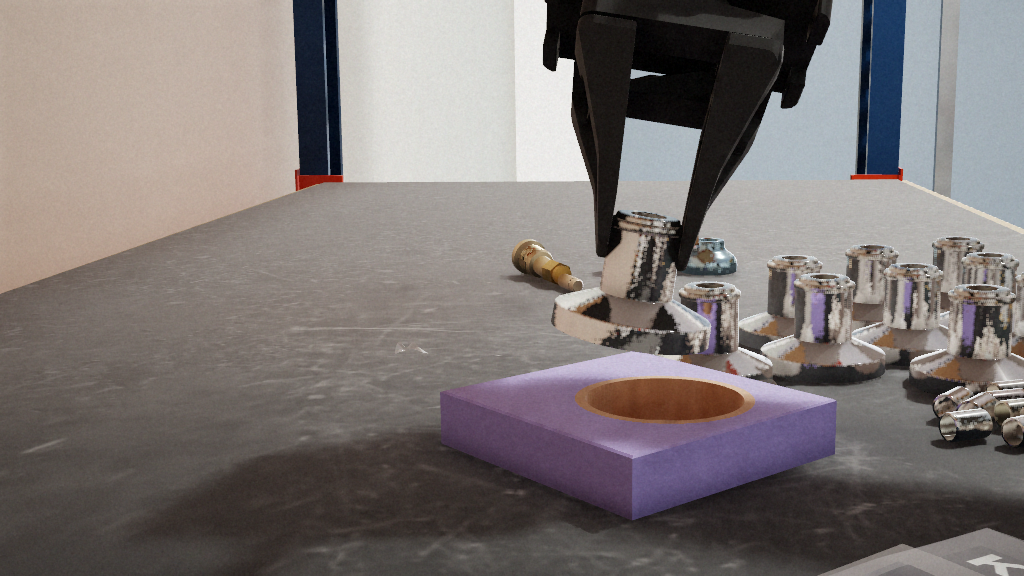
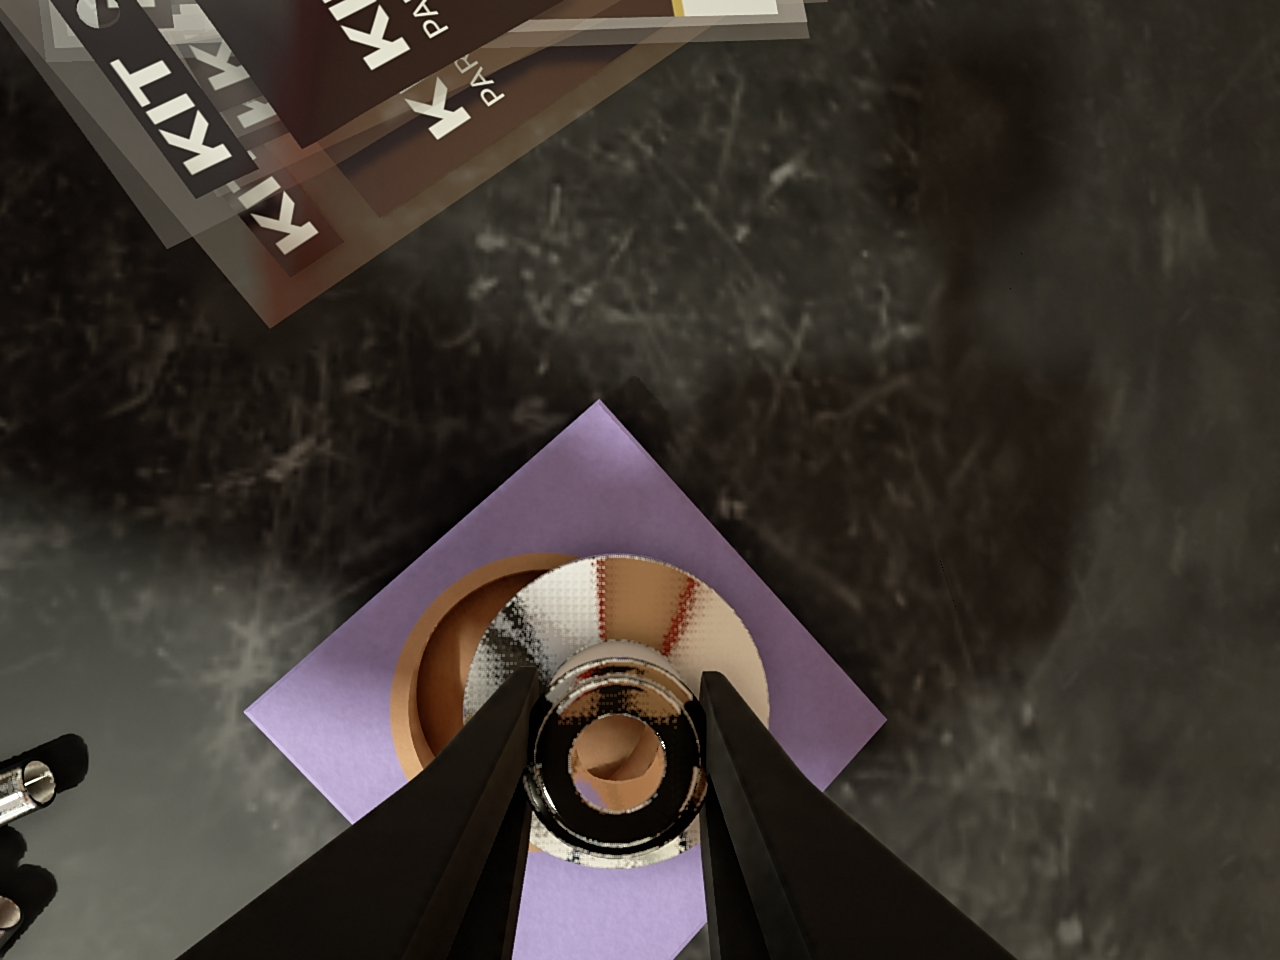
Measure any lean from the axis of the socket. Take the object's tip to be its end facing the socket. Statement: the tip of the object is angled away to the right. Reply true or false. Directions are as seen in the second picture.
true
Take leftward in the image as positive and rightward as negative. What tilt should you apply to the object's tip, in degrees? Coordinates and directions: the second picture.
9°
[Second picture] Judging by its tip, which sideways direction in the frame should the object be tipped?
Left
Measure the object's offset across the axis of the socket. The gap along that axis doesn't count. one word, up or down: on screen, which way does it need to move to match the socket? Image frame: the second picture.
down
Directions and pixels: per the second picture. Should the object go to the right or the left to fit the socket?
It should go to the left.
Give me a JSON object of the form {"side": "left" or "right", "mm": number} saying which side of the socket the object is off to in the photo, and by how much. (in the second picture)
{"side": "right", "mm": 12.8}
